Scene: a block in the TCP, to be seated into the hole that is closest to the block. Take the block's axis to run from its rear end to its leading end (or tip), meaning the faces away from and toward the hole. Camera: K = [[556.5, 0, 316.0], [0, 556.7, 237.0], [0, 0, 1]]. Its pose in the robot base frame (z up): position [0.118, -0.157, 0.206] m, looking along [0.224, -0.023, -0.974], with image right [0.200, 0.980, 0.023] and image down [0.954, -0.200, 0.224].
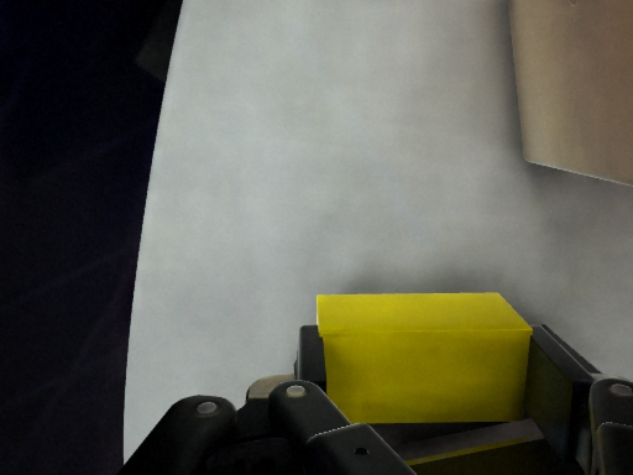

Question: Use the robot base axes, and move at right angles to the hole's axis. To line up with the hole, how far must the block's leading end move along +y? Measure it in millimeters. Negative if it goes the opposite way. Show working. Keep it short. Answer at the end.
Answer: Move right ≈ 14.3 mm, along [0.00, 0.99, 0.14]
Move farther from the camera ≈ -1.3 mm, along [0.00, 0.14, -0.99]
y: 14.3 × 0.99 + -1.3 × 0.14 = 14.0 mm
Answer: 14.0

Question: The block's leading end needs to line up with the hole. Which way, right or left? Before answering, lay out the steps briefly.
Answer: Leading end at (412, 396), hole at (462, 414)
Gap along the axis ≈ 7.3 mm
Pushed straight in, it lands at (416, 417)
Its miss has a component of 46.2 px left
Scale that way ≈ 3.23 px/mm
Offset = 46.2 / 3.23 = 14.3 mm
Answer: right

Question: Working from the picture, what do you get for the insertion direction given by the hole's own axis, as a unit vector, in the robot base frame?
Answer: [1.00, 0.00, 0.00]

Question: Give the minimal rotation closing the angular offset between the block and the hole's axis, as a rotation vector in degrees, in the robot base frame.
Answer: [0, -2, 11]

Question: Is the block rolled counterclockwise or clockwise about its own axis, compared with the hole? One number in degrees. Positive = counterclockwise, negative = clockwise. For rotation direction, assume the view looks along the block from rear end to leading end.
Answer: -1

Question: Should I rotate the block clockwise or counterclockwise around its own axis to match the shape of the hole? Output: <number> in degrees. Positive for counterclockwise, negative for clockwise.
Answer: 1

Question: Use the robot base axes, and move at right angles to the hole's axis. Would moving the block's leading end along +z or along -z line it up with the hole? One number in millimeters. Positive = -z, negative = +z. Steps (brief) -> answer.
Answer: Move right ≈ 14.3 mm, along [0.00, 0.99, 0.14]
Move farther from the camera ≈ -1.3 mm, along [0.00, 0.14, -0.99]
z: 14.3 × 0.14 + -1.3 × -0.99 = 3.3 mm
Answer: -3.3

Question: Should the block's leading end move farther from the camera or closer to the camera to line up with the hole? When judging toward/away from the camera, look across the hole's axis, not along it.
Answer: closer

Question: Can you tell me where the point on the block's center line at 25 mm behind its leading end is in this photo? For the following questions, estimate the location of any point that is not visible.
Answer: (415, 323)

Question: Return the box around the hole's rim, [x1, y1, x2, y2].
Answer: [356, 369, 591, 468]

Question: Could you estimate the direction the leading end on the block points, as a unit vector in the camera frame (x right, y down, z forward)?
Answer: [0.00, 0.97, 0.26]
